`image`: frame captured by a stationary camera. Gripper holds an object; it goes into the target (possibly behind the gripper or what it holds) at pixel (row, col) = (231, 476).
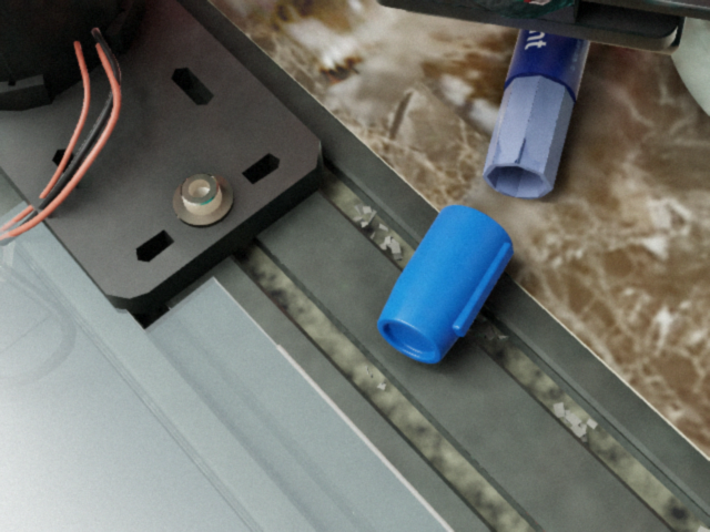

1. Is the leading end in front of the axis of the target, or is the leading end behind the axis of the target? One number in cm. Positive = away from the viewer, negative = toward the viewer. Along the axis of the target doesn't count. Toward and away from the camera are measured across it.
0.3
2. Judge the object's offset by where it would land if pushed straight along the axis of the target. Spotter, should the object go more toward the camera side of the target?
Yes
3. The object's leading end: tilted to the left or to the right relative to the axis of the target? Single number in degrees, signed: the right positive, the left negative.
14
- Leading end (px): (517, 182)
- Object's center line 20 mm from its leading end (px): (533, 119)
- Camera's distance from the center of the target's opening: 29.8 cm
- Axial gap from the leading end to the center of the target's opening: 2.0 cm
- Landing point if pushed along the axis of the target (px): (481, 240)
